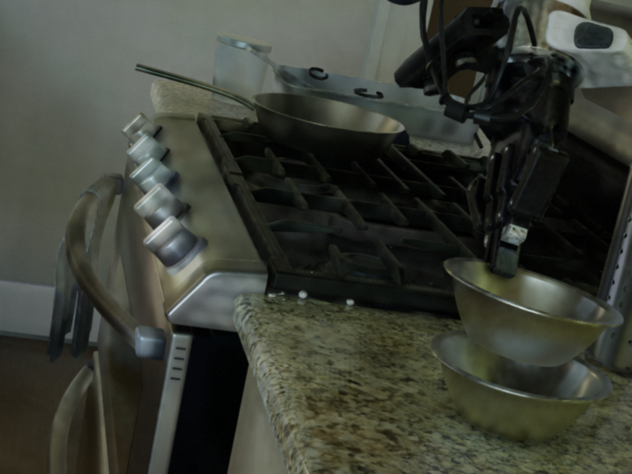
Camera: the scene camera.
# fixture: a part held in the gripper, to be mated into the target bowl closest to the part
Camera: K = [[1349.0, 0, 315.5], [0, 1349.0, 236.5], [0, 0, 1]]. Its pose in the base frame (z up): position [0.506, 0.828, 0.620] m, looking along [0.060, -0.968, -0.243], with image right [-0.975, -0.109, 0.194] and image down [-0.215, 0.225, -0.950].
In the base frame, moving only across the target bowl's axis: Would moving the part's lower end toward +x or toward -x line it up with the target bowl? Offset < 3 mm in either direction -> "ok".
-x

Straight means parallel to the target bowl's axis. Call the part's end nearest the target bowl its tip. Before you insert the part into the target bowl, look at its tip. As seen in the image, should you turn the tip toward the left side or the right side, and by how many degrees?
The right side, 4 degrees

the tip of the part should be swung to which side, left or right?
right

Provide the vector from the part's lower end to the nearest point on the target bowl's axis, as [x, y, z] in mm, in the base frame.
[-7.1, 5.7, 0.0]

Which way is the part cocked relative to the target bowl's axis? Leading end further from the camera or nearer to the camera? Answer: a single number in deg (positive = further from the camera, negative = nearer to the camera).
-3

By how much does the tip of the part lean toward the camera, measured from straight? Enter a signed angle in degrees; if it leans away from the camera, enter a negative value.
3°

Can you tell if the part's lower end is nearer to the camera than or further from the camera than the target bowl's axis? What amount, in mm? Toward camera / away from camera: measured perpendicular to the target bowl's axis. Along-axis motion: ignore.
Can't tell exactly from this view: somewhere between 0 mm and 11 mm further. I'd look again from closer, or from another side.

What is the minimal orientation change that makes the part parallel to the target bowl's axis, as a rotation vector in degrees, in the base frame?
[-2, 4, 0]

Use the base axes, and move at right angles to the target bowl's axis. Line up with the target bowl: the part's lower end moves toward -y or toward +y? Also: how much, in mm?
Hard to tell from this view: probably between 2 mm -y and 8 mm +y. I'd look again from closer, or from another side.

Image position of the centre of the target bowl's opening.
(520, 363)

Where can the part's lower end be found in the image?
(514, 348)

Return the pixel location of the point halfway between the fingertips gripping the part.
(498, 275)

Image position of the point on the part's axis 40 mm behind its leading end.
(529, 300)

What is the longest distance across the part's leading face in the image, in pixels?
99 px

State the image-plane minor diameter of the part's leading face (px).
23 px

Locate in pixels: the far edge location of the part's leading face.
(516, 337)

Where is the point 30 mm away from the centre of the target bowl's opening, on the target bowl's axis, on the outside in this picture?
(530, 326)

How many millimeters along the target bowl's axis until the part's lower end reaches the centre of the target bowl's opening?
8 mm

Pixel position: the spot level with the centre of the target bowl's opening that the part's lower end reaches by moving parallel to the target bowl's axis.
(511, 359)

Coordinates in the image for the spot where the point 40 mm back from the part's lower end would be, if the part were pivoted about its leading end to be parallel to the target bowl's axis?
(526, 299)
